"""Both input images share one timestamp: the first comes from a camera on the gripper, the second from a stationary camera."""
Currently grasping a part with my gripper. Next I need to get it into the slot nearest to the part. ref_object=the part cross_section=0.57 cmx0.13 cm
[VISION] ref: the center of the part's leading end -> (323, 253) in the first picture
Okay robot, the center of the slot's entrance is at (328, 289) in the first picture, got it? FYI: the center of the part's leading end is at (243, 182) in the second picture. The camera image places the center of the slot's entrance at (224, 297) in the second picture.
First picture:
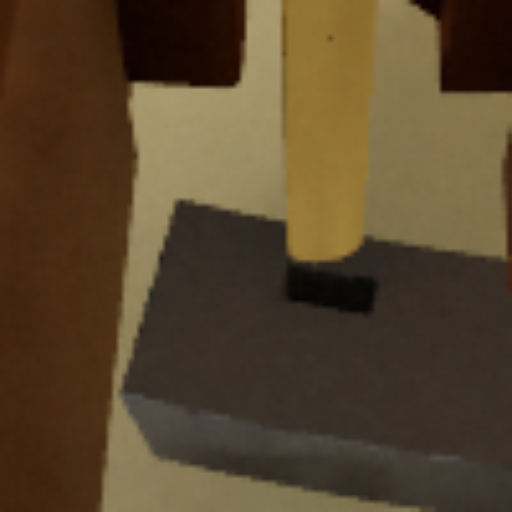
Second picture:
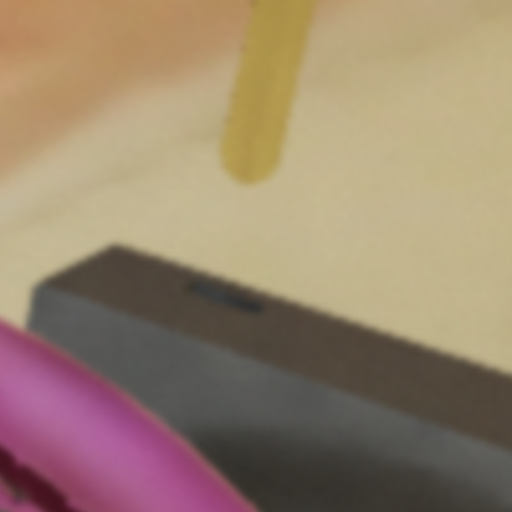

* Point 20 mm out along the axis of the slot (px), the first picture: (332, 231)
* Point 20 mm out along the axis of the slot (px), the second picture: (265, 108)
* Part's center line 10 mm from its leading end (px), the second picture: (265, 84)
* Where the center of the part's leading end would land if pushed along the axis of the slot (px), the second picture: (219, 295)
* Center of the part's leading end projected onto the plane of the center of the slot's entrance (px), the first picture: (322, 287)
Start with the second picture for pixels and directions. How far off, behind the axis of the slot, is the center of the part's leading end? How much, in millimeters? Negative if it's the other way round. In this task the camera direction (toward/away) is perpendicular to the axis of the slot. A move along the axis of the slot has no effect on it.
0
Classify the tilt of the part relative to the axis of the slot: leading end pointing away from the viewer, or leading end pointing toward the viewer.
Toward
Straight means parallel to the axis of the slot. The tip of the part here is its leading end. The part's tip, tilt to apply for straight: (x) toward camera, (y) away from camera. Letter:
y
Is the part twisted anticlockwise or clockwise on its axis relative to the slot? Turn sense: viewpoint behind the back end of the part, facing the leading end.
Anticlockwise
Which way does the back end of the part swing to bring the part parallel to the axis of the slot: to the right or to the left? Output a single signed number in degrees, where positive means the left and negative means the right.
0
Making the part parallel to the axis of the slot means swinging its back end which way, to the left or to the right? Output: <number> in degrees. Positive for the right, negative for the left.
0
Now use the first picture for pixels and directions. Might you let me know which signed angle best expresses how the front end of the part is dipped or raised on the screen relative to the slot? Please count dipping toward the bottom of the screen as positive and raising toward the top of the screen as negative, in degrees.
+8°
